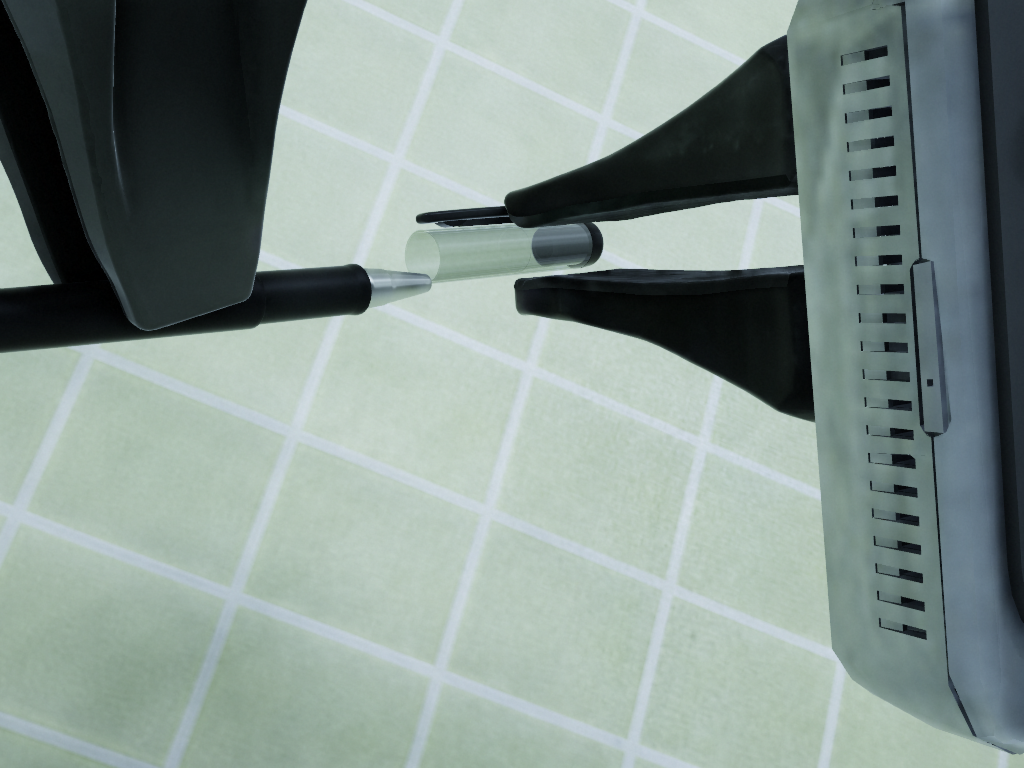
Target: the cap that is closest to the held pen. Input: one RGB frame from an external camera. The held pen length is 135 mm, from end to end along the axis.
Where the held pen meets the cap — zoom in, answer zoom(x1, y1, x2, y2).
zoom(300, 110, 550, 360)
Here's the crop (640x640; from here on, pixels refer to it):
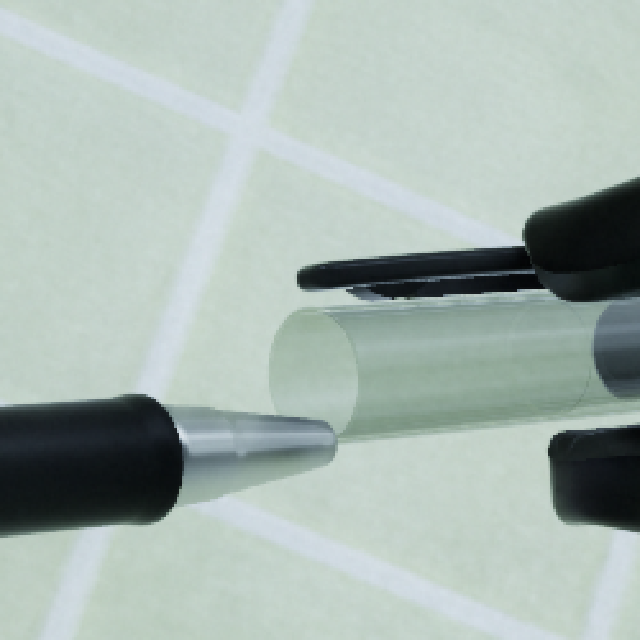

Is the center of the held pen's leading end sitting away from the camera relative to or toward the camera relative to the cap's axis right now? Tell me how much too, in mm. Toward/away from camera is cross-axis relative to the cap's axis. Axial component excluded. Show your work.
Leading end at (324, 443), cap at (313, 377)
Gap along the axis ≈ 5.3 mm
Pushed straight in, it lands at (382, 437)
Its miss has a component of 63.4 px toward the camera
Scale that way ≈ 9.67 px/mm
Offset = 63.4 / 9.67 = 6.6 mm
So: Toward, 6.6 mm

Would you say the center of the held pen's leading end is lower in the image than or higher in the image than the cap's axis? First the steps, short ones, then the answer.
Leading end at (324, 443), cap at (313, 377)
Gap along the axis ≈ 5.3 mm
Pushed straight in, it lands at (382, 437)
Its miss has a component of 66.2 px down in the image
Scale that way ≈ 14.62 px/mm
Offset = 66.2 / 14.62 = 4.5 mm
So: Lower

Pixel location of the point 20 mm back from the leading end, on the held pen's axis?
(86, 463)

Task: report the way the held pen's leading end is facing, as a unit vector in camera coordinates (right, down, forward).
[0.72, -0.11, 0.69]
